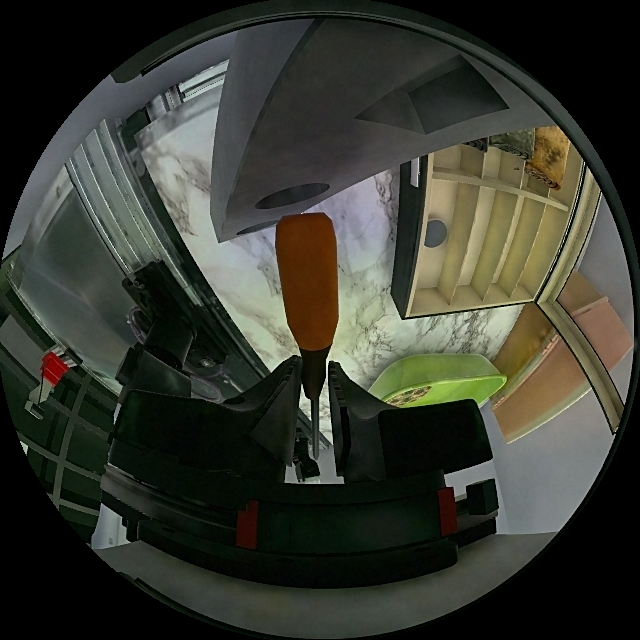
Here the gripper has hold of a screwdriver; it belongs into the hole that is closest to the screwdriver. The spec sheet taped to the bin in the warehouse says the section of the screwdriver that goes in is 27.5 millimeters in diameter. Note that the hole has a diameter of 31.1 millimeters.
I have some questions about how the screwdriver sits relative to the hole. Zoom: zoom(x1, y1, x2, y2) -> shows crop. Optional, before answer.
zoom(200, 140, 450, 390)
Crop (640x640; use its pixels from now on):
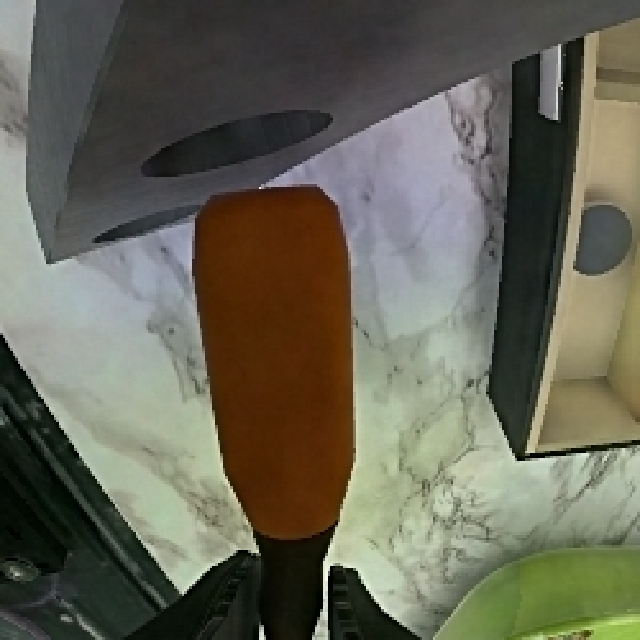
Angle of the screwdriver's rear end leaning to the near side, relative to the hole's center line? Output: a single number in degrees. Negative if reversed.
-8
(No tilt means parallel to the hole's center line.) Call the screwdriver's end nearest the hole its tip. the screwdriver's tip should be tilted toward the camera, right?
no
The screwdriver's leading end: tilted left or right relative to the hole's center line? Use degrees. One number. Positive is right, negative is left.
12
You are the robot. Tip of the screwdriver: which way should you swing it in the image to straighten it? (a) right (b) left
b
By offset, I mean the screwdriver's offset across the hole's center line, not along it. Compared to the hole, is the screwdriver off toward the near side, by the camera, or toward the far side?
Toward the far side, 8 mm.
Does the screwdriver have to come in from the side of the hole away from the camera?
Yes
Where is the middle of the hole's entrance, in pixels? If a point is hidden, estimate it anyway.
x=236, y=145
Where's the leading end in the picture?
x=265, y=186
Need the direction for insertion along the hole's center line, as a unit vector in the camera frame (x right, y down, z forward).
[-0.26, -0.90, -0.34]
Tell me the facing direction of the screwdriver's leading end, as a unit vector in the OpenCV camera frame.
[-0.04, -0.89, -0.46]
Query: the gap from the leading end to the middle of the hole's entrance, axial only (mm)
7 mm
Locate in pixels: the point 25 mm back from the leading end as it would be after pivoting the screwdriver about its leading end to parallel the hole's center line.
x=303, y=322
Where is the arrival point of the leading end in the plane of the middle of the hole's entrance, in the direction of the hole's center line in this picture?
x=255, y=150
